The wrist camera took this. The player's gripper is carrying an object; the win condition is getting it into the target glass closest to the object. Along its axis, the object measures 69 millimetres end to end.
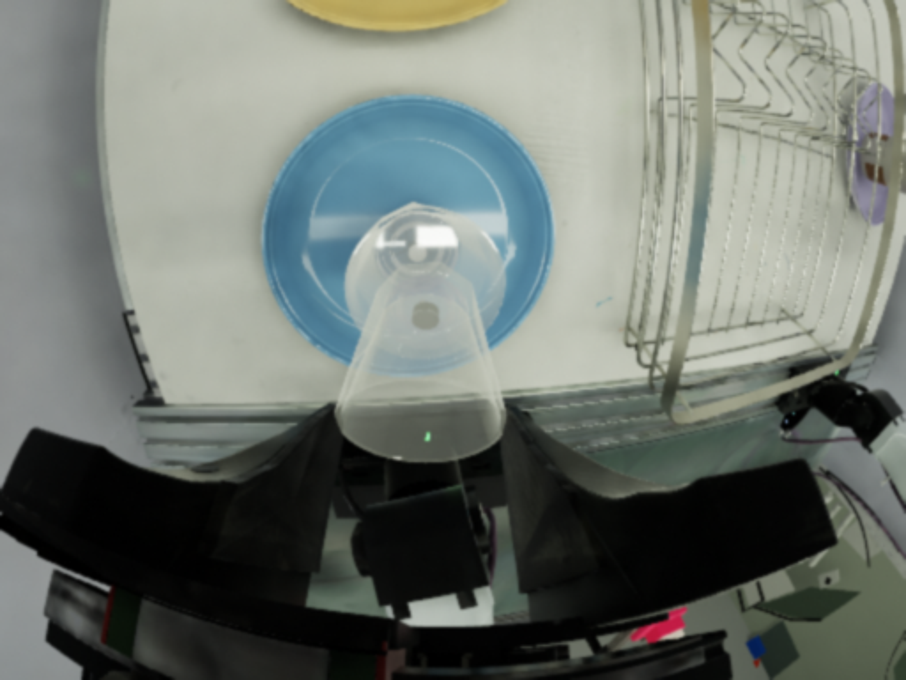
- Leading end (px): [426, 298]
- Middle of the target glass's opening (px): [426, 289]
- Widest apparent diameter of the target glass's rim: 154 px
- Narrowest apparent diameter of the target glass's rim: 142 px
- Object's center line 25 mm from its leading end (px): [424, 338]
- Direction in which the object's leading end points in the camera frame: [-0.01, -0.75, 0.67]
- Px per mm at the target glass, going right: 2.0
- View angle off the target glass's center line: 22 degrees
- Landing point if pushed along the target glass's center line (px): [424, 290]
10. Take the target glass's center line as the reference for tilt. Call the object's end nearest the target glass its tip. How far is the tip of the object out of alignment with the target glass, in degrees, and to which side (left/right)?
11 degrees, right
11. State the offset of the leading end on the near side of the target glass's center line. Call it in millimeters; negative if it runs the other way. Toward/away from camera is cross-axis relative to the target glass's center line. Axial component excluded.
0
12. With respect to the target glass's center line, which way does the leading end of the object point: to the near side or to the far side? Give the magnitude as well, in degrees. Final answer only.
18 degrees to the near side
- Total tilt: 21 degrees
